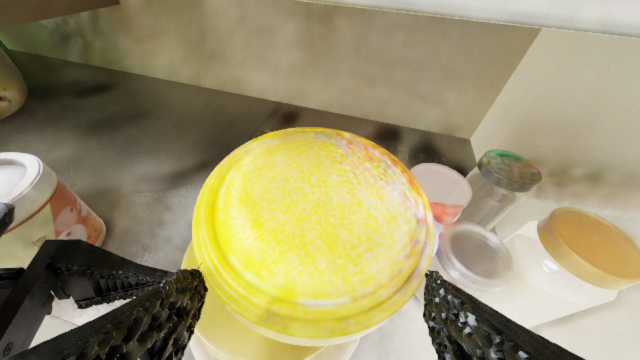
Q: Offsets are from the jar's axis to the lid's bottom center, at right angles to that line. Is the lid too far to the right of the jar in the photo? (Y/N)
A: Y

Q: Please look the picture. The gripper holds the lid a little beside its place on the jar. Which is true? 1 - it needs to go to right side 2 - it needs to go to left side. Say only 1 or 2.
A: 2

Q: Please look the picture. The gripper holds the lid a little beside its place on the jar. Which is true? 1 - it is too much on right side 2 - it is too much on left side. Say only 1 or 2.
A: 1

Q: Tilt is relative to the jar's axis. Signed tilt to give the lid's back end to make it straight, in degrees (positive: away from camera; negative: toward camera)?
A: +4°

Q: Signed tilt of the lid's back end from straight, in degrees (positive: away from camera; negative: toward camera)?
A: -4°

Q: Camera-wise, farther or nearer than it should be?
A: Farther

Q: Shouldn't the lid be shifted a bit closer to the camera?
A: Yes

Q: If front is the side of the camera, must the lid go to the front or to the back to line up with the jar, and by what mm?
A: To the front, 6.4 mm.
